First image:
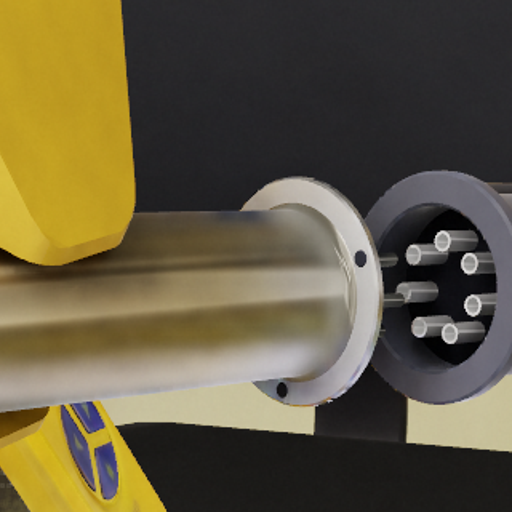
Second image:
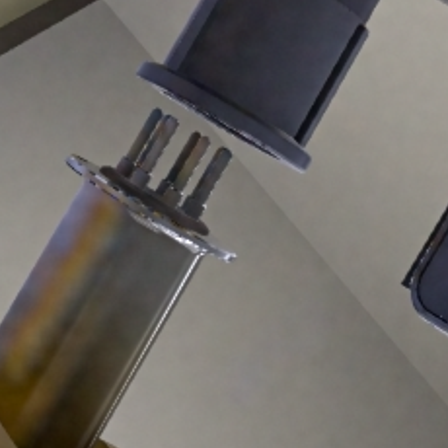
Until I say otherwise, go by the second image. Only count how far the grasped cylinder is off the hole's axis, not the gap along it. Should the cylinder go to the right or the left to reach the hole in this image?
The right
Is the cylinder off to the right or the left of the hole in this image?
The left
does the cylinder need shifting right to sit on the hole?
yes
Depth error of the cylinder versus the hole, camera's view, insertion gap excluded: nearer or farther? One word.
nearer
